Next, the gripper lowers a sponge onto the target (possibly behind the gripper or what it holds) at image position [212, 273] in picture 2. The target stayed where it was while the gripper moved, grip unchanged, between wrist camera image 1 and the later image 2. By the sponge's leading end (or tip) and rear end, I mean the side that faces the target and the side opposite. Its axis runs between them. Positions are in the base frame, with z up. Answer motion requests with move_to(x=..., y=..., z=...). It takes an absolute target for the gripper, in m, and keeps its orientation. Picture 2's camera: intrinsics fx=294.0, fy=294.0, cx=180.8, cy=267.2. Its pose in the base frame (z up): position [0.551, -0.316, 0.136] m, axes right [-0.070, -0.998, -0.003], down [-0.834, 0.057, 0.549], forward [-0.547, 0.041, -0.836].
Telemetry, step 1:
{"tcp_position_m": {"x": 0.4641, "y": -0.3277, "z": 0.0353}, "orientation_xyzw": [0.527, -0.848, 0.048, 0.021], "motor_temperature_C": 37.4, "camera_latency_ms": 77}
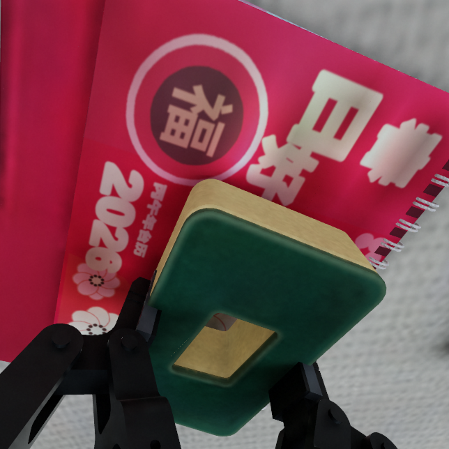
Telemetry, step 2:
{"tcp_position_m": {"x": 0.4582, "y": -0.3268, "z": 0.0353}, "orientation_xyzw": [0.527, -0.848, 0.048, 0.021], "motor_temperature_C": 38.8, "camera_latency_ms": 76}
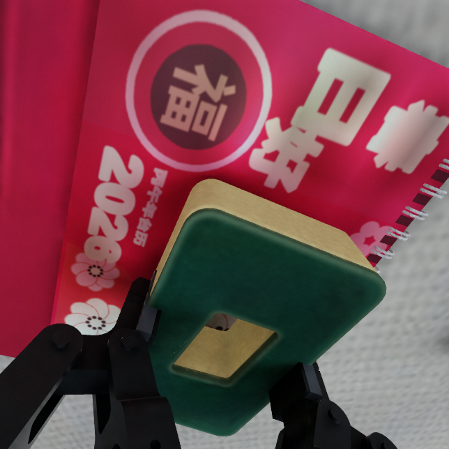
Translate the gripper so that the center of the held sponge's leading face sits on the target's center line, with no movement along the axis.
move_to(x=0.4683, y=-0.3253, z=0.0353)
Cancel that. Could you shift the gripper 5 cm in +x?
move_to(x=0.5082, y=-0.3268, z=0.0353)
